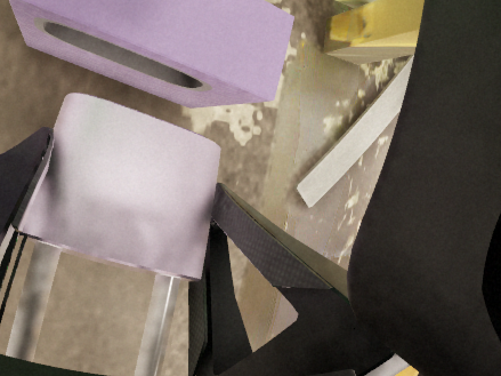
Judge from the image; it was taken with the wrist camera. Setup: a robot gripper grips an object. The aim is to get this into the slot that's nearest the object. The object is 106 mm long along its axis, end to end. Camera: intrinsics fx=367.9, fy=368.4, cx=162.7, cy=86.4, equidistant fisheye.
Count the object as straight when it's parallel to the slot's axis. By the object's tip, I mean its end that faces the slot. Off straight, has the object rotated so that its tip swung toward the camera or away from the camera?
Away from the camera
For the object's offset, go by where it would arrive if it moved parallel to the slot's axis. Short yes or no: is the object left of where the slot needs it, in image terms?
No
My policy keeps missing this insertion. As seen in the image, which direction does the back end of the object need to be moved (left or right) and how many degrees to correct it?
Left, 3 degrees
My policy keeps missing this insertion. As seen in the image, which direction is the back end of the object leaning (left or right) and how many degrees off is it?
Right, 3 degrees
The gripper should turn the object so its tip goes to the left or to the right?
So the tip goes to the right.
